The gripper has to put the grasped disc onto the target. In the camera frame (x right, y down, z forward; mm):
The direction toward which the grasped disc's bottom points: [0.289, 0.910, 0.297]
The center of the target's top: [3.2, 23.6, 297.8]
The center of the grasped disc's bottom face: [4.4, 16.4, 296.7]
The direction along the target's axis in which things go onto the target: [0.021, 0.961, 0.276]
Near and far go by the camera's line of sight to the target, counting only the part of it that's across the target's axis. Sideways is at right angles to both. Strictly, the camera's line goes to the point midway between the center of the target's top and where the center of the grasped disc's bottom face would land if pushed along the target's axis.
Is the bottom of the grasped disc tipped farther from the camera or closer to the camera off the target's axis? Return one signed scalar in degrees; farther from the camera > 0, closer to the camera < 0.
2

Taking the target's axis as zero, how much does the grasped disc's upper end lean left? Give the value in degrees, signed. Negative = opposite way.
16

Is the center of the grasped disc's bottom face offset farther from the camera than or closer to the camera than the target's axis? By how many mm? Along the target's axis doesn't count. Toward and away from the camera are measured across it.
0.9 mm farther

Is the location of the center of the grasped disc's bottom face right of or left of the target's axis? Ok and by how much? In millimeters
1.3 mm right
